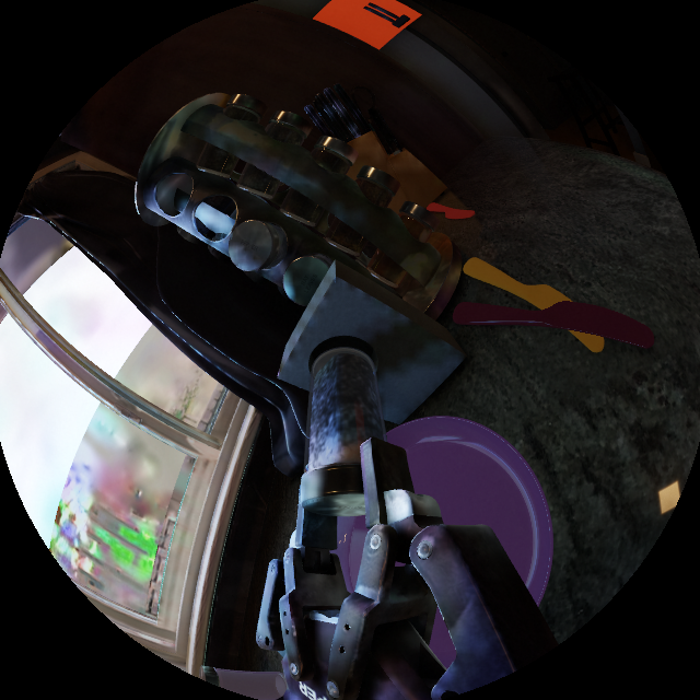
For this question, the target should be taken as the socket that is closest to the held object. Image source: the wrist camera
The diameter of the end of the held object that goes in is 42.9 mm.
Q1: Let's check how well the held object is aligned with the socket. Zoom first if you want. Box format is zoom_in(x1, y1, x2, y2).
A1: zoom_in(190, 290, 450, 550)
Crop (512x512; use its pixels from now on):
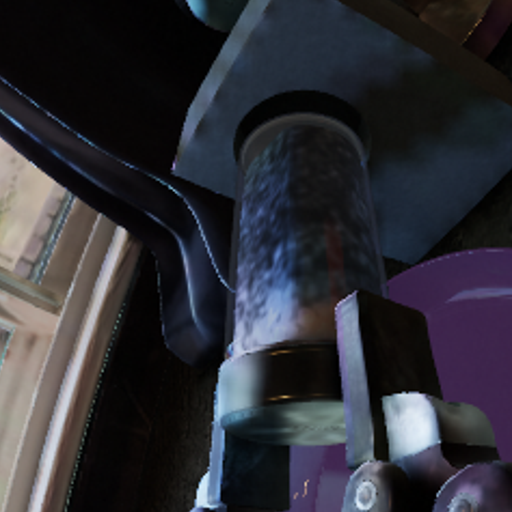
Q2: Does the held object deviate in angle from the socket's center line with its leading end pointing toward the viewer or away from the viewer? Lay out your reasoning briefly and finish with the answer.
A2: Leading end at (302, 156)
50 mm back along its center line: (307, 281)
If it were straight, that would be at (310, 270)
The difference has a component of 11.4 px away from the viewer
At about 2.23 px/mm, that's 11.4 / 2.23 = 5.1 mm
Its back end leans asin(5.1 / 50) = 6° that way, so its leading end points toward the viewer
=> toward
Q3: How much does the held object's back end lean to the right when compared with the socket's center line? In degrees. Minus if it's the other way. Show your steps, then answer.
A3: Leading end at (302, 156)
50 mm back along its center line: (307, 281)
If it were straight, that would be at (310, 270)
The difference has a component of 3.8 px to the left
At about 3.7 px/mm, that's 3.8 / 3.7 = 1.0 mm
Its back end leans asin(1.0 / 50) = 1° that way, so its leading end points to the right
=> -1
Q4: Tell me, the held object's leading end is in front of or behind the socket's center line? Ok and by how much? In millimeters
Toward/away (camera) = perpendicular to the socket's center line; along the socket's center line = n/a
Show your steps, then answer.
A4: Leading end at (302, 156), socket at (302, 149)
Gap along the axis ≈ 4.3 mm
Pushed straight in, it lands at (301, 149)
Its miss has a component of 0.3 px toward the viewer
Scale that way ≈ 2.27 px/mm
Offset = 0.3 / 2.27 = 0.1 mm
=> in front, 0.1 mm
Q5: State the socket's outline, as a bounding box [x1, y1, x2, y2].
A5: [233, 89, 371, 200]
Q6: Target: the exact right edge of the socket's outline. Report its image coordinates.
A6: (371, 144)
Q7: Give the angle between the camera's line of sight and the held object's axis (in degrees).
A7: 44°
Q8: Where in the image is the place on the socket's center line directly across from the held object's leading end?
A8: (303, 157)
